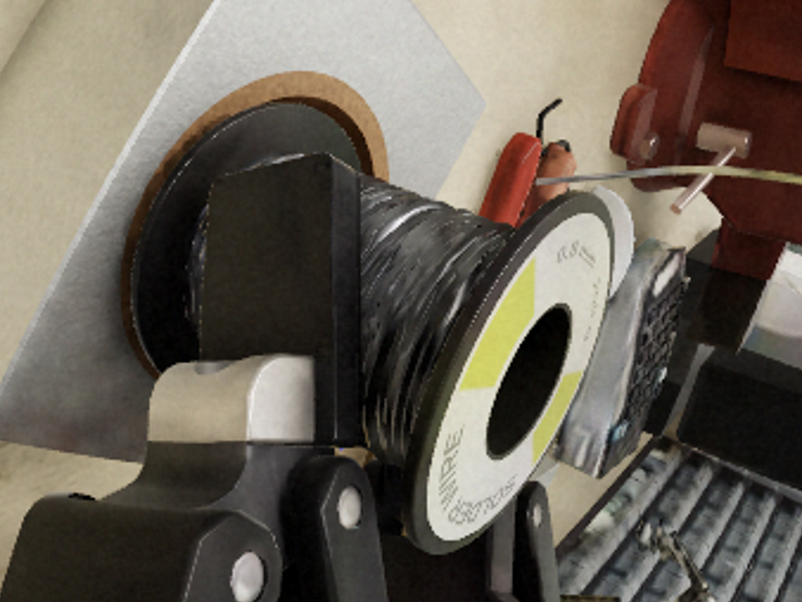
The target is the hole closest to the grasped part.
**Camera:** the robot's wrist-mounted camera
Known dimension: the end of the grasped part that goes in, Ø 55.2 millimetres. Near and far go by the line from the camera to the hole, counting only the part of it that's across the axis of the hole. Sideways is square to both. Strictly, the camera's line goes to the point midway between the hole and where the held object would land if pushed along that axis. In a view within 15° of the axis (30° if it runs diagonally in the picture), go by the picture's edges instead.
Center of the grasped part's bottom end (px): (258, 253)
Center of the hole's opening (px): (272, 245)
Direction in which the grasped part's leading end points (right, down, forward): [-0.78, -0.30, 0.55]
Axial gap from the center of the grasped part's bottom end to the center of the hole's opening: 4.1 mm
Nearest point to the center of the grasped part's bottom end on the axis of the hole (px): (287, 253)
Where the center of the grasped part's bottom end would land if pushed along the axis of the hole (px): (243, 244)

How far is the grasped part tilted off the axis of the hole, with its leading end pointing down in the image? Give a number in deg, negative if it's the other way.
3

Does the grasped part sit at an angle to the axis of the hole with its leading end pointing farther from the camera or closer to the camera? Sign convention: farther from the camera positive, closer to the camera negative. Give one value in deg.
0

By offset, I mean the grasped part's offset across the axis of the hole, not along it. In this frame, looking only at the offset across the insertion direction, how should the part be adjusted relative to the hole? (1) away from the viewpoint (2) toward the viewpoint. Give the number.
1

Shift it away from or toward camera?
Away
